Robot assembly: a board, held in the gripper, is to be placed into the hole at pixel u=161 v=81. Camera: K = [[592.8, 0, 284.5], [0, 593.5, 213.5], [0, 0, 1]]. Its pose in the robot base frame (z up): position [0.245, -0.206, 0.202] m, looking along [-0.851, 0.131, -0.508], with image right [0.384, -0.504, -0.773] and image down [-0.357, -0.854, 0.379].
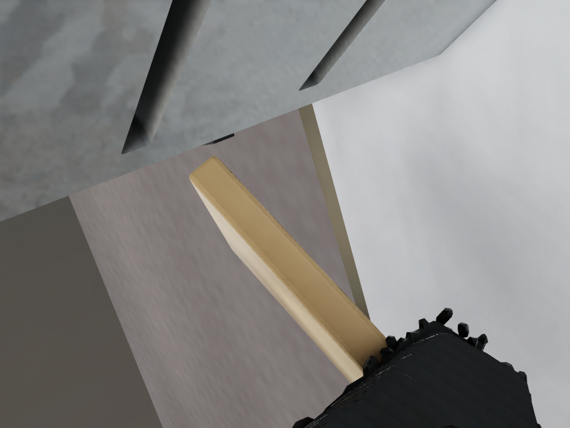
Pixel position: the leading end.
(223, 209)
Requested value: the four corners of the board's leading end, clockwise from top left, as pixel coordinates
(185, 175), (213, 151), (249, 231), (230, 247)
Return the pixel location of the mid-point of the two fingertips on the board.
(410, 398)
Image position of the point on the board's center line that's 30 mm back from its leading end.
(328, 324)
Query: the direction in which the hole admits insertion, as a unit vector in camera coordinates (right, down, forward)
[-0.50, -0.85, 0.13]
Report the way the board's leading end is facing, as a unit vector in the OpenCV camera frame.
[-0.66, -0.70, 0.26]
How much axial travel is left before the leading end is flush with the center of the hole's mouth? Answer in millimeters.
18 mm
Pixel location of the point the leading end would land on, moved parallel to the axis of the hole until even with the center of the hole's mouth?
(179, 131)
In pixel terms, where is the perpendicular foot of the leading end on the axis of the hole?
(217, 177)
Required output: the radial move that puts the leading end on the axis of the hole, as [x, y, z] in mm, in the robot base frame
[22.8, 0.0, 9.3]
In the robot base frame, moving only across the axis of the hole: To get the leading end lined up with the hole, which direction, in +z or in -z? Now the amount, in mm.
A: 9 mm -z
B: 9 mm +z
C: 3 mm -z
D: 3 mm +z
B
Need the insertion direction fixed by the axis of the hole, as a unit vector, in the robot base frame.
[0.00, 1.00, 0.00]
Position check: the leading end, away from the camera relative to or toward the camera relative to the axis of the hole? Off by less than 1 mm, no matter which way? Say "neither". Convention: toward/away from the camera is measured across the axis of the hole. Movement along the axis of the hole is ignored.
Away
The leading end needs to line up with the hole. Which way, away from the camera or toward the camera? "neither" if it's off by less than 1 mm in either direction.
Toward
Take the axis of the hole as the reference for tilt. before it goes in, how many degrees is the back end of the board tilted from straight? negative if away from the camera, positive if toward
+9°
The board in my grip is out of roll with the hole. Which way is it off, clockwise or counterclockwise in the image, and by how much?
Counterclockwise, by 24°.
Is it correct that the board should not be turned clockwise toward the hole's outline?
No
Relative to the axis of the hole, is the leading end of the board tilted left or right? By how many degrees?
Left, 12°
